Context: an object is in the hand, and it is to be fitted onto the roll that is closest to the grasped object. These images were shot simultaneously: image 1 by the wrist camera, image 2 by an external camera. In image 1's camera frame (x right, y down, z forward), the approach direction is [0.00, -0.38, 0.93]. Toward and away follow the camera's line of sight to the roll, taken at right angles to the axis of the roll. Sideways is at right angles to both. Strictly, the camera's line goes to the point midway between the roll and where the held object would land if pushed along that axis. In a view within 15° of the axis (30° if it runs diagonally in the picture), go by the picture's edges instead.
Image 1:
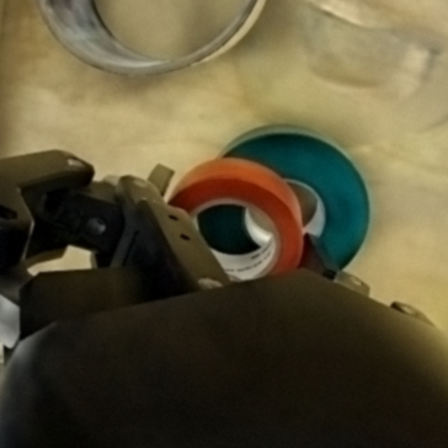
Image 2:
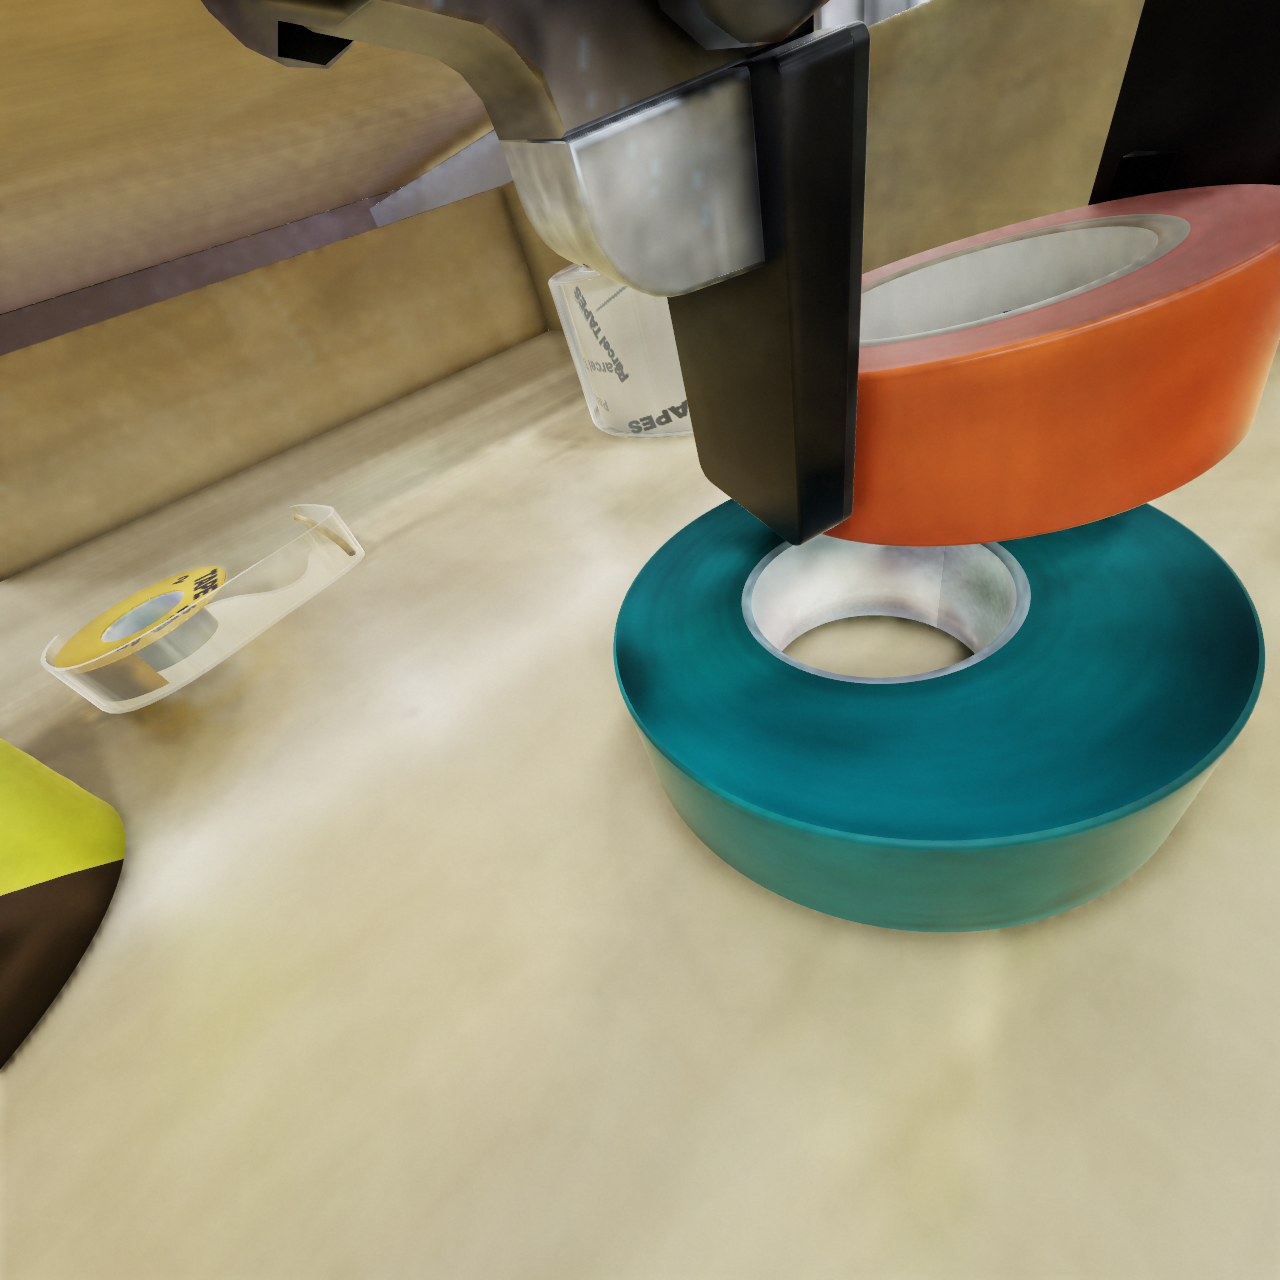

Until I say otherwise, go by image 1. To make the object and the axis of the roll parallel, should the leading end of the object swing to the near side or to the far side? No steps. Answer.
far side

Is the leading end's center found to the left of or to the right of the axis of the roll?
left

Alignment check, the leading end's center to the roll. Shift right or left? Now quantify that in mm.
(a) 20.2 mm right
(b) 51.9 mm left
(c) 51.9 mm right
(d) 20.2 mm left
a

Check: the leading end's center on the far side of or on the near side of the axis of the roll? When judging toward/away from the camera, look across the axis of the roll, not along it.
near side

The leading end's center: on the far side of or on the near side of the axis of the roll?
near side
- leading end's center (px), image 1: (233, 219)
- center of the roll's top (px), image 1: (283, 219)
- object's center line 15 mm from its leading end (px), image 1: (230, 239)
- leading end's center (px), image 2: (965, 438)
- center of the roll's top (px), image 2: (872, 584)
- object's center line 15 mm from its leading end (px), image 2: (966, 316)
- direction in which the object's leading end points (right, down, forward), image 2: [0.33, 0.75, 0.57]
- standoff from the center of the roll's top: 10.8 mm
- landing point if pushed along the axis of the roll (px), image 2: (957, 510)
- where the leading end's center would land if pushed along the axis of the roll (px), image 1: (235, 209)
